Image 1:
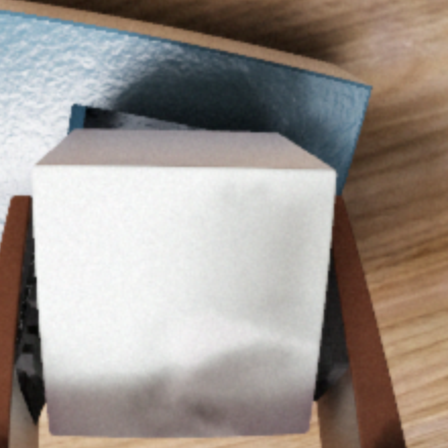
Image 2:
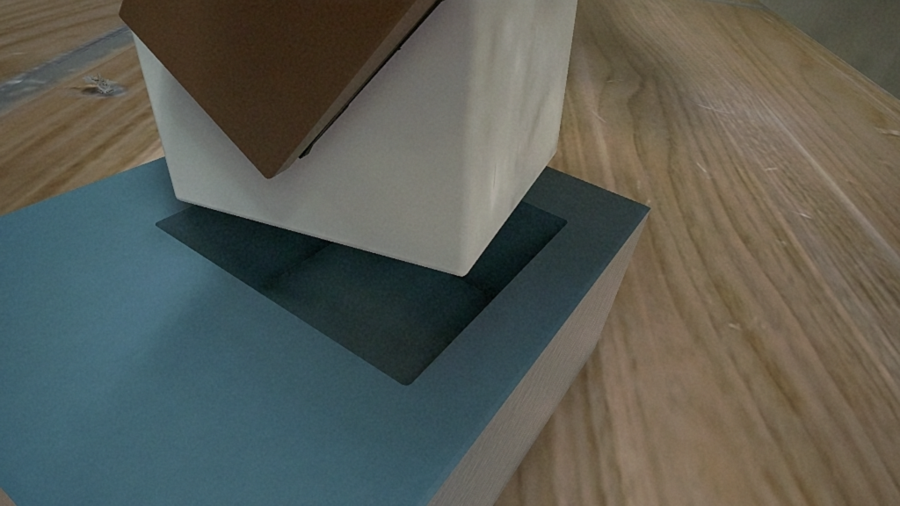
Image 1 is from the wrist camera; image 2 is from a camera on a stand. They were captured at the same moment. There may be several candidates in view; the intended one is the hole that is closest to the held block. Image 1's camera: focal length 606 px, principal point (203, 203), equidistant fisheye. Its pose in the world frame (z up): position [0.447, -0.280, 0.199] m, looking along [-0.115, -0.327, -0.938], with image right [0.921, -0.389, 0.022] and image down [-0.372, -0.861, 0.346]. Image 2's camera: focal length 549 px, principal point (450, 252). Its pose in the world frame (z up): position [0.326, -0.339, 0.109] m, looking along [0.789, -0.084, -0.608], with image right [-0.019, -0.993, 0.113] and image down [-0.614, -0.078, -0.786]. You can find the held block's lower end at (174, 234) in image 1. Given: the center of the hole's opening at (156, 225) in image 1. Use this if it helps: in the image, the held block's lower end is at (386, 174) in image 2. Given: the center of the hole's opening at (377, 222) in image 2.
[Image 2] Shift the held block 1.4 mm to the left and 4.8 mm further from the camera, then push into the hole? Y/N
No. That move goes the wrong way. Swing the held block's back end 4.5 degrees to the right and 5.6 degrees nearer to the camera, pivoting on its leading end. Roll it 10.1 degrees clockwise, as seen from its back end. Shift the held block 1.4 mm to the left and 4.8 mm nearer to the camera. Then push it straight in.
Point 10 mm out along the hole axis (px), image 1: (154, 240)
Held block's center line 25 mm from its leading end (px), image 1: (177, 267)
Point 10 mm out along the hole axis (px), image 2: (378, 177)
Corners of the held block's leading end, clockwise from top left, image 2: (174, 200), (341, 114), (557, 153), (464, 280)
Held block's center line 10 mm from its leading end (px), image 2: (384, 124)
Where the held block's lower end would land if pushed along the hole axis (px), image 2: (384, 209)
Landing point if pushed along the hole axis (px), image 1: (174, 222)
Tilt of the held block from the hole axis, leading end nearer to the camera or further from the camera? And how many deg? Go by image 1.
6.8 degrees further
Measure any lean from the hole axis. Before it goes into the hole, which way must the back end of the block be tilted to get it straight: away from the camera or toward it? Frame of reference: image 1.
The back end must be tilted 6.8° away from the camera.
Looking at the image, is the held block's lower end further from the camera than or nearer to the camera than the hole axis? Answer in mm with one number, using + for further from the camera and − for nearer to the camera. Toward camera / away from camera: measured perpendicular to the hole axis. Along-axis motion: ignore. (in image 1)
-1.4
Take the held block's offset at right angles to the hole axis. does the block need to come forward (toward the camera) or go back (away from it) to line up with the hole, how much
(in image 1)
back, 1.4 mm
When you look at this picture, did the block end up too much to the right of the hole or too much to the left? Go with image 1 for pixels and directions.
right
